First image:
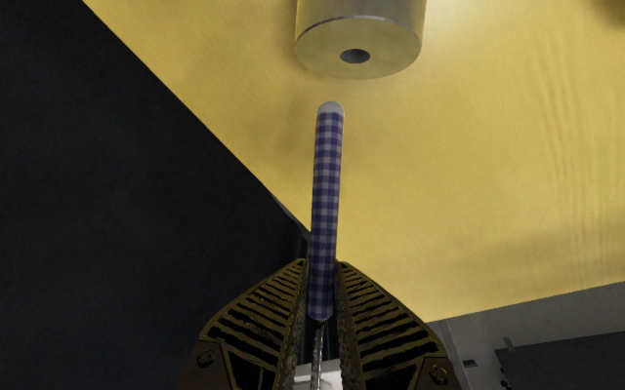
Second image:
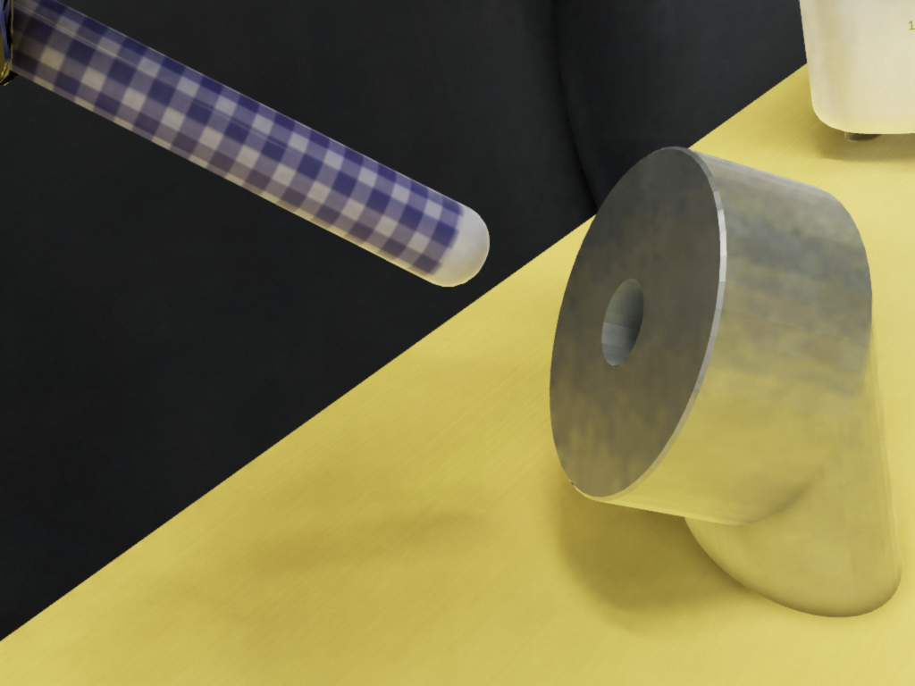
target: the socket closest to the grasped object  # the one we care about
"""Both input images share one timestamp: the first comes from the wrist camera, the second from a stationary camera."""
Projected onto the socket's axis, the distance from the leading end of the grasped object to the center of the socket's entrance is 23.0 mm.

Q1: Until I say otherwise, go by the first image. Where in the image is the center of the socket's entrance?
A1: (354, 56)
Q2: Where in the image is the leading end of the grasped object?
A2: (330, 103)
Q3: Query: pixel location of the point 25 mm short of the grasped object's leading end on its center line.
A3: (327, 152)
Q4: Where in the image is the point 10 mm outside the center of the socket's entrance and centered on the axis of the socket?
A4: (353, 78)
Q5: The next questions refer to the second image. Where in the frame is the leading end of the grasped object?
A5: (481, 262)
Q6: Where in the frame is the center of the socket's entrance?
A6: (621, 321)
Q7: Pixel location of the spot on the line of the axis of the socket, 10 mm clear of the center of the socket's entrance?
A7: (566, 308)
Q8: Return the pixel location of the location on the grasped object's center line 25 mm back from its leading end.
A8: (348, 192)
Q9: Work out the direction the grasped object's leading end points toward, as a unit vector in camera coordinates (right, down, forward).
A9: [0.84, 0.41, 0.35]
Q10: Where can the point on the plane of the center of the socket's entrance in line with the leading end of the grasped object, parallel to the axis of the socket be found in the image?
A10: (606, 292)
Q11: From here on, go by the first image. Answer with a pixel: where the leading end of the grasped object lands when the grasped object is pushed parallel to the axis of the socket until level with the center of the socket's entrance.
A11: (334, 53)
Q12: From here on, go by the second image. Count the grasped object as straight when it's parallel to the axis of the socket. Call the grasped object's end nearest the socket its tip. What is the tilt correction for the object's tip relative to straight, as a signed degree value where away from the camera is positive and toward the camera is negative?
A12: -4°
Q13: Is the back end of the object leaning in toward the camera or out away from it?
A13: toward
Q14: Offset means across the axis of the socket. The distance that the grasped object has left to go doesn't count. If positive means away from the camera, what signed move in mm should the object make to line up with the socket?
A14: -9.1 mm
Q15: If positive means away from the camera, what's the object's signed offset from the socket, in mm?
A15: +9.1 mm
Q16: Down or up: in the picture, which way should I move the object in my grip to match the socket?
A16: down
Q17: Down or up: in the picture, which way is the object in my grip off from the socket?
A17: up
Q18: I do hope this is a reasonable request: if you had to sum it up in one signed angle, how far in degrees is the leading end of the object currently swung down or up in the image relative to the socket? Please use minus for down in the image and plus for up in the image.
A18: -13°
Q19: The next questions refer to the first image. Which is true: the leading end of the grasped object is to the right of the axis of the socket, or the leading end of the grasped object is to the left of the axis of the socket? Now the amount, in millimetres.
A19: 9.7 mm left
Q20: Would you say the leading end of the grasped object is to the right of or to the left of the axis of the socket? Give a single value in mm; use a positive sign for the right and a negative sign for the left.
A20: -9.7
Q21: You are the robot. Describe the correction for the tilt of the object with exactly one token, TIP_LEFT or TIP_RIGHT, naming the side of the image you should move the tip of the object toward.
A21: TIP_RIGHT
